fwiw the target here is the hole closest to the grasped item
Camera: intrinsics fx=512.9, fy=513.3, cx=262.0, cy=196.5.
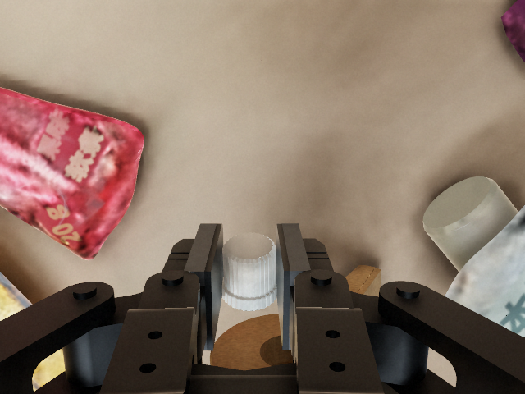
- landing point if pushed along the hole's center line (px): (250,357)
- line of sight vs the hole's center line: 58 deg

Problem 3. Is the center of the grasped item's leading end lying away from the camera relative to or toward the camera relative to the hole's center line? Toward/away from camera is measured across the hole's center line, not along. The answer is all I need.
toward

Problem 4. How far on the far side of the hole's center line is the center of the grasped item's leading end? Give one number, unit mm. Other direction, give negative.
-3.4
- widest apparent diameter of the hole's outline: 66 px
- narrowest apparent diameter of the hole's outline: 37 px

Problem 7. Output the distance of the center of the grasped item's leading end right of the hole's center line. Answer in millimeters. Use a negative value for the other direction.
-13.7

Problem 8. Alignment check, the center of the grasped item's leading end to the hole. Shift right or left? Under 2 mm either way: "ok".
right
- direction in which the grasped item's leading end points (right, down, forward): [-0.01, 0.88, 0.48]
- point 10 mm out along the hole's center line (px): (293,324)
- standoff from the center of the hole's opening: 22.6 mm
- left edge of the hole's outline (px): (259,351)

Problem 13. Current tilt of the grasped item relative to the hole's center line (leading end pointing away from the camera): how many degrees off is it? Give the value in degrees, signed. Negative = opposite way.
+14

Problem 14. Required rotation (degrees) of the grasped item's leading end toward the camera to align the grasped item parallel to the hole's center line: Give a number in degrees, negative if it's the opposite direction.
+14
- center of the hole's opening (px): (292,351)
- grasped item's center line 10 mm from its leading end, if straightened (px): (249,263)
